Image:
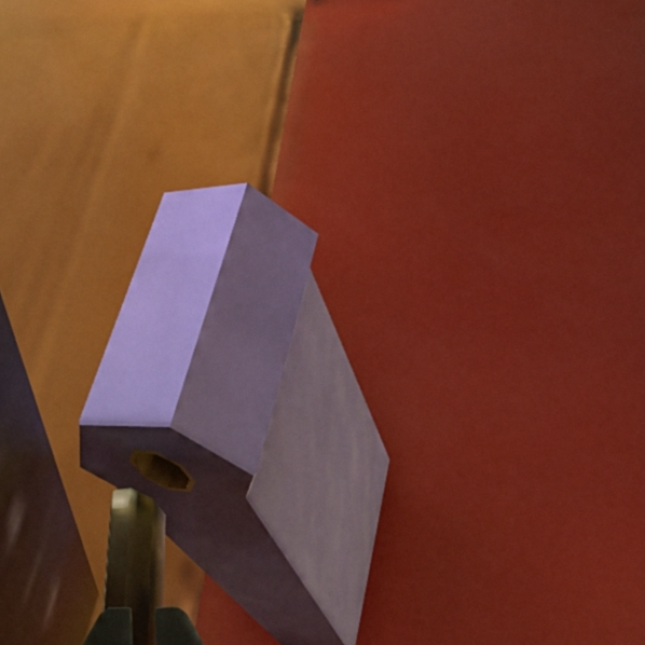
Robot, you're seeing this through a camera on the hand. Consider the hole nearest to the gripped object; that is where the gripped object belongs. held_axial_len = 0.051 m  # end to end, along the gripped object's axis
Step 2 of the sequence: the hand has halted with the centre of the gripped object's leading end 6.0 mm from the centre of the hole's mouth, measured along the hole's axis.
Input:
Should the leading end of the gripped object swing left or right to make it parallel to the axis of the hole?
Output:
right
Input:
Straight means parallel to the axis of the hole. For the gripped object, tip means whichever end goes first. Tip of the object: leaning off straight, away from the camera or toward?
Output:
Away
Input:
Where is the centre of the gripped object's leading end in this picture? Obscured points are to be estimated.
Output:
[138, 505]
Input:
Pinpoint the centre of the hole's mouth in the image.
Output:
[162, 471]
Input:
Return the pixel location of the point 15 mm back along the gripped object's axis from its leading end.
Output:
[133, 600]
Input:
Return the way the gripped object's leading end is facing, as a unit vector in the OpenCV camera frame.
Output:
[0.03, -0.69, 0.73]
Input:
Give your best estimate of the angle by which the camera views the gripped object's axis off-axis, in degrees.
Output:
52°
